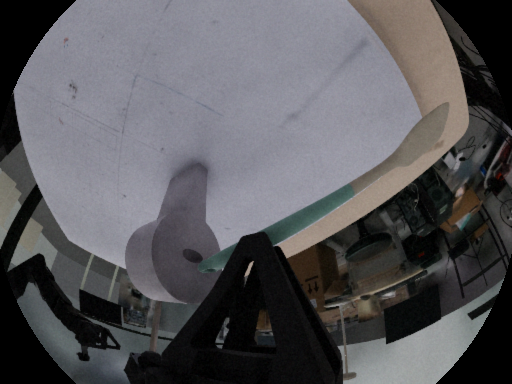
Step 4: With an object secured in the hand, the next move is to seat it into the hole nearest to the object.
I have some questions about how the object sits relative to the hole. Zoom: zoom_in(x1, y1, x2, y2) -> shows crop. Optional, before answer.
zoom_in(170, 240, 270, 340)
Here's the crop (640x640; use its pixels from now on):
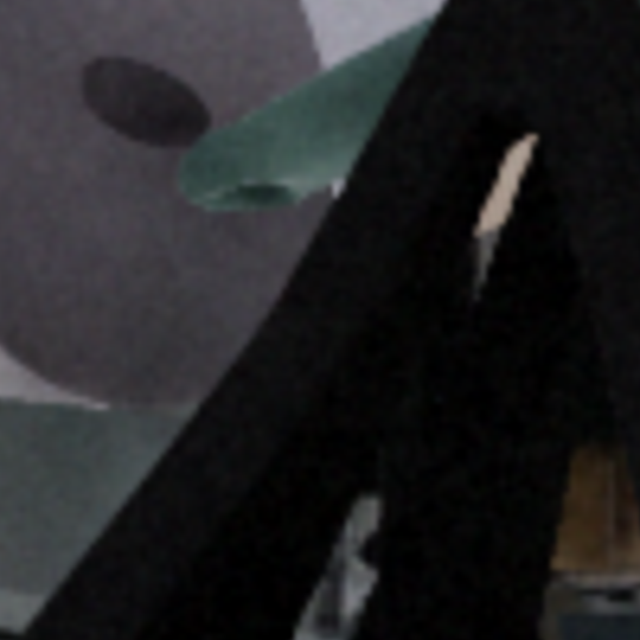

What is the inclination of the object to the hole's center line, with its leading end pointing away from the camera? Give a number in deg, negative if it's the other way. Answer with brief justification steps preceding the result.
If it were straight, the object would be seen about 45° from end-on
It's seen about 52° from end-on
Its tail end leans 52 - 45 = 7° away from the camera, so its leading end points towards the camera
Final answer: -7

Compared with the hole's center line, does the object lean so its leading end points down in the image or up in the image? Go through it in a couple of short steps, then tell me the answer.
Leading end at (193, 194)
10 mm back along its center line: (263, 163)
If it were straight, that would be at (262, 185)
The difference has a component of 21.1 px up in the image
At about 9.74 px/mm, that's 21.1 / 9.74 = 2.2 mm
Its tail end leans asin(2.2 / 10) = 13° that way, so its leading end points down in the image
Final answer: Down

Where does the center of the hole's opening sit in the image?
(148, 104)

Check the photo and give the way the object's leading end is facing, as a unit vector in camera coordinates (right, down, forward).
[-0.85, 0.50, 0.18]

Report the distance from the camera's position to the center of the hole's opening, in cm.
13.5 cm

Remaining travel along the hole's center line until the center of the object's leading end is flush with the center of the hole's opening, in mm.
7.1 mm

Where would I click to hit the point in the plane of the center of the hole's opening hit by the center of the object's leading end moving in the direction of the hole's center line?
(148, 199)
